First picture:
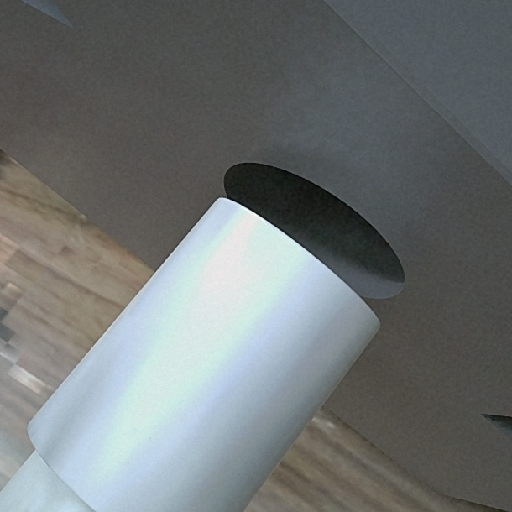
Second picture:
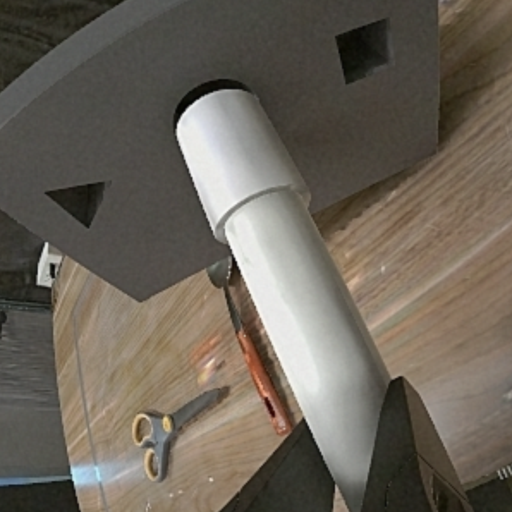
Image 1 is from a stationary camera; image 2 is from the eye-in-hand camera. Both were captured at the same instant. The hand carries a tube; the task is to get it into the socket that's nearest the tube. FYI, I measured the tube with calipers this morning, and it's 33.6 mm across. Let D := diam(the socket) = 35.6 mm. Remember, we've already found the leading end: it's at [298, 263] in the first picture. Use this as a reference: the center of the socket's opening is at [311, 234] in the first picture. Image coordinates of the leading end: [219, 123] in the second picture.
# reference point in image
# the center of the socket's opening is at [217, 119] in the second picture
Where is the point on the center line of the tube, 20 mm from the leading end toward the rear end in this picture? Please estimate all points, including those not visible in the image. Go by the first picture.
[220, 362]

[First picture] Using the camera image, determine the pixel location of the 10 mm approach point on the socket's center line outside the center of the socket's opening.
[279, 281]

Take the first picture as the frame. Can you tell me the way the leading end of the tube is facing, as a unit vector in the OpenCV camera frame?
[0.61, -0.76, 0.23]

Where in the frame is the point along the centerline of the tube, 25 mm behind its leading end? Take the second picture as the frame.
[242, 172]

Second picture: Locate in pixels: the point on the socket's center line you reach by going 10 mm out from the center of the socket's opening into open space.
[223, 132]

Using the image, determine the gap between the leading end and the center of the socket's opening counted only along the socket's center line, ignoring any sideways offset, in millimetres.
6.3

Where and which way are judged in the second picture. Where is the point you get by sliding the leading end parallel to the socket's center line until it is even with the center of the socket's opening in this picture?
[215, 114]

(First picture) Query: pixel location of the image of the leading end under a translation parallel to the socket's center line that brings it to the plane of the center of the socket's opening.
[318, 233]

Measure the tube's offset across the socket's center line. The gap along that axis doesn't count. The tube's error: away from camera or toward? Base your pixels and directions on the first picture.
Toward the camera.

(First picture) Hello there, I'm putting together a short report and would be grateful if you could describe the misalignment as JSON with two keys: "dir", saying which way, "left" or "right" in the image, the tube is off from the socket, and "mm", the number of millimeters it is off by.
{"dir": "right", "mm": 0.9}

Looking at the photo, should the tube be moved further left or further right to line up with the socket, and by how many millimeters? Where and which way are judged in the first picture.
Further left, 0.9 mm

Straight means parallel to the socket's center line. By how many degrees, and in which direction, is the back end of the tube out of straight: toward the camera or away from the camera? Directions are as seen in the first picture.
12°, away from the camera

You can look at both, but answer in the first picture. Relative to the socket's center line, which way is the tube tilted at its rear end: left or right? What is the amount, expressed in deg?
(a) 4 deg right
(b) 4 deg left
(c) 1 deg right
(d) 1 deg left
b

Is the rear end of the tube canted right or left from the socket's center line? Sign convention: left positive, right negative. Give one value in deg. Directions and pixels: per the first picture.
4

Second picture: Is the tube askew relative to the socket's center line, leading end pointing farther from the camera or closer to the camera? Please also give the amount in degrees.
13 deg closer

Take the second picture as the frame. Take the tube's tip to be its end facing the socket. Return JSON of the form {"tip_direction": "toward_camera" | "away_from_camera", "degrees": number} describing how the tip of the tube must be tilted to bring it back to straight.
{"tip_direction": "away_from_camera", "degrees": 13}
